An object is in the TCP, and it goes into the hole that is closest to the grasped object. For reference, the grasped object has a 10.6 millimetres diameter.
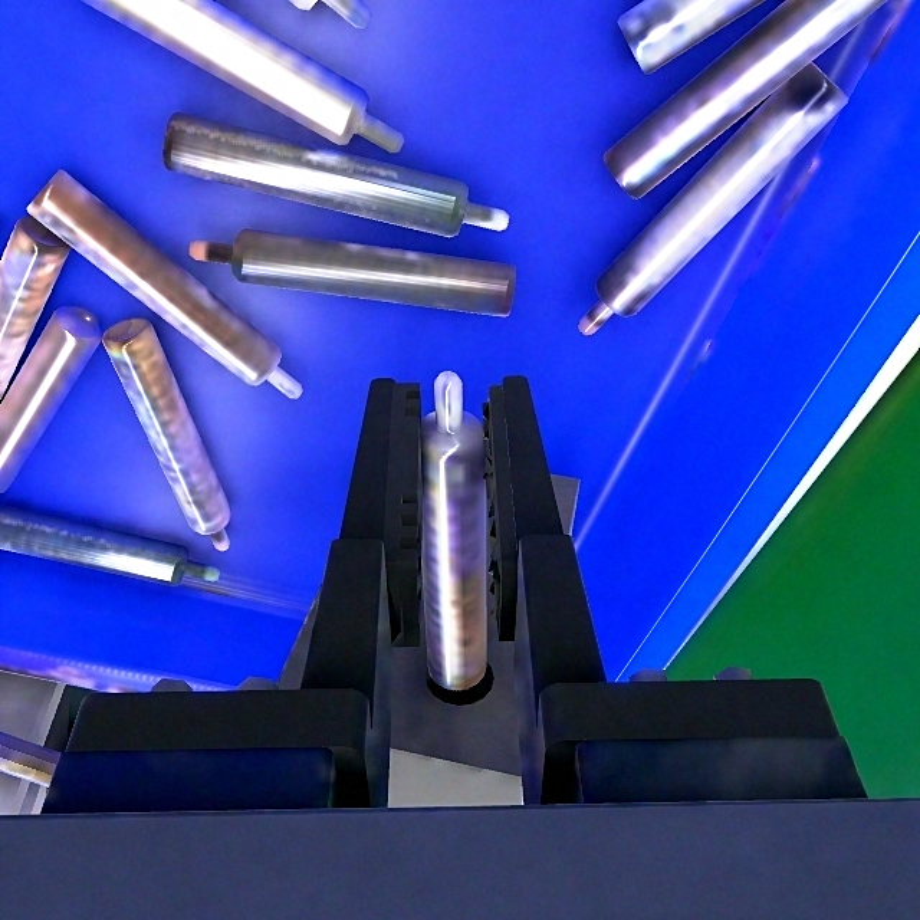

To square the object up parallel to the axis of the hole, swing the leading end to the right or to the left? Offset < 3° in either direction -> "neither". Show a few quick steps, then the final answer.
Leading end at (457, 668)
50 mm back along its center line: (450, 458)
If it were straight, that would be at (470, 461)
The difference has a component of 20.5 px to the left
At about 6.58 px/mm, that's 20.5 / 6.58 = 3.1 mm
Its back end leans asin(3.1 / 50) = 4° that way, so its leading end points to the right
Answer: Left

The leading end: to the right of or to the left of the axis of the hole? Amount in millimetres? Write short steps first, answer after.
Leading end at (457, 668), hole at (459, 676)
Gap along the axis ≈ 1.5 mm
Pushed straight in, it lands at (457, 673)
Its miss has a component of 2.7 px to the left
Scale that way ≈ 5.39 px/mm
Offset = 2.7 / 5.39 = 0.5 mm
Answer: Left, 0.5 mm

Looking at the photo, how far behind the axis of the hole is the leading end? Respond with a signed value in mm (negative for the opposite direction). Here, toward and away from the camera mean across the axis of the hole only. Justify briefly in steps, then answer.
Leading end at (457, 668), hole at (459, 676)
Gap along the axis ≈ 1.5 mm
Pushed straight in, it lands at (457, 673)
Its miss has a component of 2.6 px away from the viewer
Scale that way ≈ 4.37 px/mm
Offset = 2.6 / 4.37 = 0.6 mm
Answer: 0.6

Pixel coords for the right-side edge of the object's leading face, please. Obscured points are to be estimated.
(486, 669)

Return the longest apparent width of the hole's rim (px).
69 px

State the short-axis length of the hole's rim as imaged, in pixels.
56 px

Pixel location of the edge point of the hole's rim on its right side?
(494, 678)

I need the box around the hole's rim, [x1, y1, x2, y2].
[424, 649, 494, 705]

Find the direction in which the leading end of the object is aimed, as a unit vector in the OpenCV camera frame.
[0.02, 0.78, 0.63]
